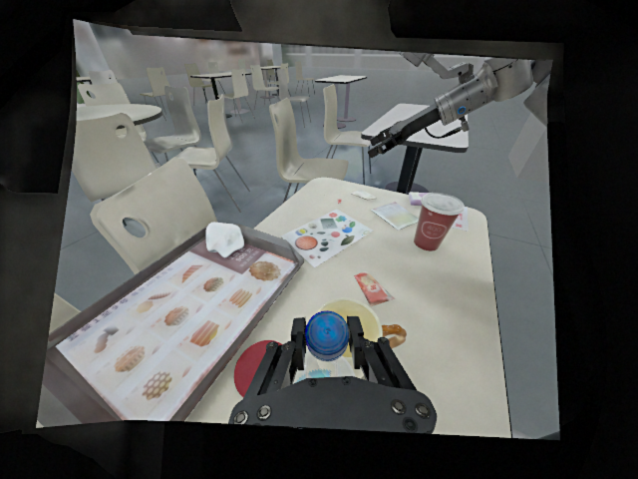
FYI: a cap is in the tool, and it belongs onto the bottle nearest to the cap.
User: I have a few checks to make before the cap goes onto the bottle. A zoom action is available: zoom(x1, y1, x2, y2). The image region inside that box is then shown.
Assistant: zoom(280, 290, 390, 400)
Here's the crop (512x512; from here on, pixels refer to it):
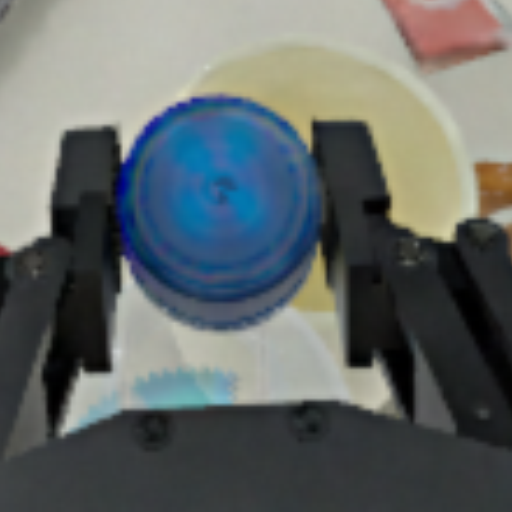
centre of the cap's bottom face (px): [219, 227]
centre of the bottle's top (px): [195, 354]
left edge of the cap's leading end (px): [122, 220]
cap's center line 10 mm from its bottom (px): [219, 204]
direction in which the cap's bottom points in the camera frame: [0.02, 0.67, 0.75]
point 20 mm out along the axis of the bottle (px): [197, 299]
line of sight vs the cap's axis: 18°
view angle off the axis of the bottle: 21°
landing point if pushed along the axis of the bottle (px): [215, 279]
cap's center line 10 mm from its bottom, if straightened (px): [221, 195]
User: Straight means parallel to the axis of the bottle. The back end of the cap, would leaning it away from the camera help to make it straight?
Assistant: Yes
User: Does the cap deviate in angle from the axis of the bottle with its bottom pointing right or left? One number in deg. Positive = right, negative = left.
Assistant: +1
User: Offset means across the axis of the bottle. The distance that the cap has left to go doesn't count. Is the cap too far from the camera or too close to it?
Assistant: Too far from the camera, by 12 mm.
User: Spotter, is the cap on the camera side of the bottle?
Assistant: No
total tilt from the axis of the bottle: 9°
